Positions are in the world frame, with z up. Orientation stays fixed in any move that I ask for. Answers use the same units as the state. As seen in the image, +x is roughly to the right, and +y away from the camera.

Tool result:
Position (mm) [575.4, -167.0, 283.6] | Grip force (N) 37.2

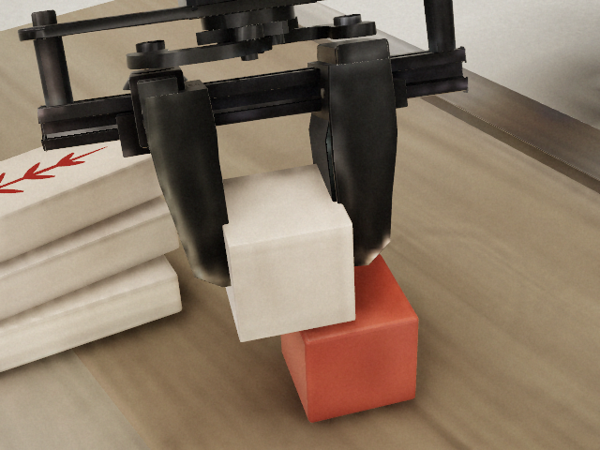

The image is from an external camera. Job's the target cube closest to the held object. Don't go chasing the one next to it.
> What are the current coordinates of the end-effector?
[575.4, -167.0, 283.6]
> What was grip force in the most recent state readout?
37.2 N
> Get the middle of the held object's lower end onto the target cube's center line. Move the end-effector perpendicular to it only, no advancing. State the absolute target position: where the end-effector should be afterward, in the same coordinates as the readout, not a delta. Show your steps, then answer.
Now at [575.4, -167.0, 283.6]
Move by [14.8, -1.9, 0.0]
x: 575.4 + 14.8 = 590.2
y: -167.0 - 1.9 = -168.9
z: 283.6 + 0.0 = 283.6
=> [590.2, -168.9, 283.6]
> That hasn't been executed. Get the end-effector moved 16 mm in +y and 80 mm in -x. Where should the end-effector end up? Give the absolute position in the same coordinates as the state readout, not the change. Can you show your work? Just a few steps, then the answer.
Now at [575.4, -167.0, 283.6]
Move by [-80.0, 16.0, 0.0]
x: 575.4 - 80.0 = 495.4
y: -167.0 + 16.0 = -151.0
z: 283.6 + 0.0 = 283.6
=> [495.4, -151.0, 283.6]
